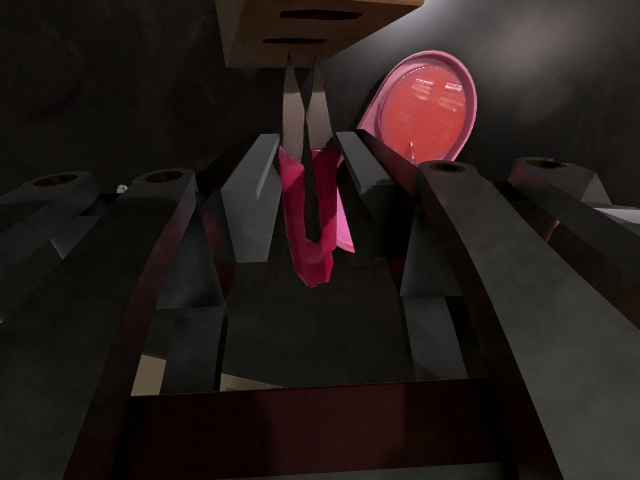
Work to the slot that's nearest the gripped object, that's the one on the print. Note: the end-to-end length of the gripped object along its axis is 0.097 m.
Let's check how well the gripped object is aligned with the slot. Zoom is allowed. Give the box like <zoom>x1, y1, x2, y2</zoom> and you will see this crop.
<zoom>190, 0, 410, 220</zoom>
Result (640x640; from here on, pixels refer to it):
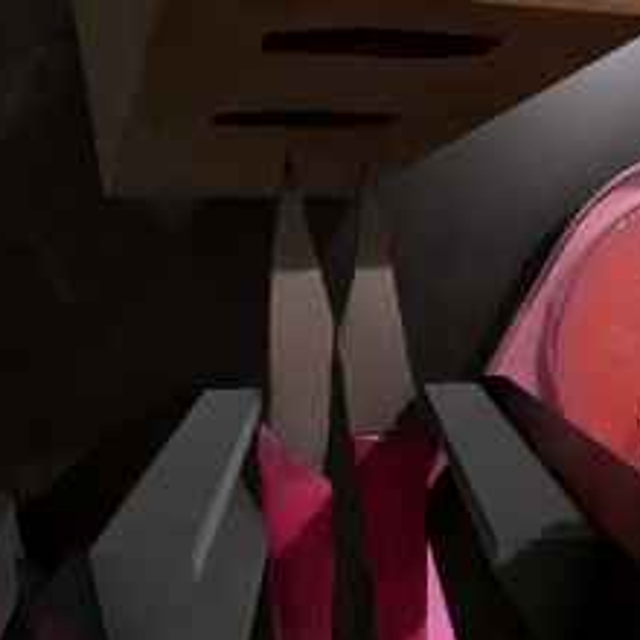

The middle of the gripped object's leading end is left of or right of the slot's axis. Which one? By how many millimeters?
Right, 1.8 mm

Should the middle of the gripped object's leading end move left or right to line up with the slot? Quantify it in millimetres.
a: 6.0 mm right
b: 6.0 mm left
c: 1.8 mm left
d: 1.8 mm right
c

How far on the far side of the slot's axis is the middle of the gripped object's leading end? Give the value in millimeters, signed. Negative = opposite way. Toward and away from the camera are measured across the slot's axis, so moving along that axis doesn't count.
2.3

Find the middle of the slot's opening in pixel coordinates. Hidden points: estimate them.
(307, 119)

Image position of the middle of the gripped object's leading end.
(325, 153)

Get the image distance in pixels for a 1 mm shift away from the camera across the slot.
2.2

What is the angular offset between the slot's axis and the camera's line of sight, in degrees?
78°

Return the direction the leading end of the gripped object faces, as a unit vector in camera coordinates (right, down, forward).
[-0.05, -0.92, -0.40]

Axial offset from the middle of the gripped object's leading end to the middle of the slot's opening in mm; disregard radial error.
3.0 mm

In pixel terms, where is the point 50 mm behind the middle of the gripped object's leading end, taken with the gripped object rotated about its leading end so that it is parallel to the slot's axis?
(352, 555)

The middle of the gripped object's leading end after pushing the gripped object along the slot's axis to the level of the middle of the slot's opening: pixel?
(322, 123)
